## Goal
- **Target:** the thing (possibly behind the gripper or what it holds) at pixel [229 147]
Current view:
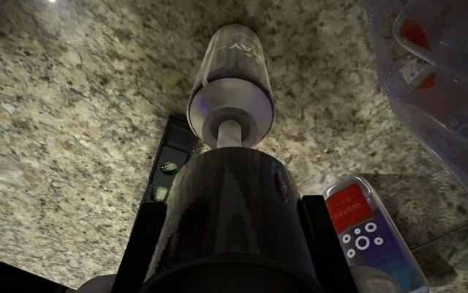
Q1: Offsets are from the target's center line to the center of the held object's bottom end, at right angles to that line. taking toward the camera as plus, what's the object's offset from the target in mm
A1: -4.8 mm

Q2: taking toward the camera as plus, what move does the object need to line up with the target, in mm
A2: +4.8 mm

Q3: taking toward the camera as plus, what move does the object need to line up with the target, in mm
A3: +4.8 mm

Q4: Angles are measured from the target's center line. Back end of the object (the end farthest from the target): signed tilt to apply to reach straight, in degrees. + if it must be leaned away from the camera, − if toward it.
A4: 6.0°

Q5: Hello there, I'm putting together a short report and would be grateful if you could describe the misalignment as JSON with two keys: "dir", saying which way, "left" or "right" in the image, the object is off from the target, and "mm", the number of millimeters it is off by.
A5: {"dir": "right", "mm": 3.1}

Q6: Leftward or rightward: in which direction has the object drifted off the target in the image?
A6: Rightward

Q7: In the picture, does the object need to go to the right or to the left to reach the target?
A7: It needs to go to the left.
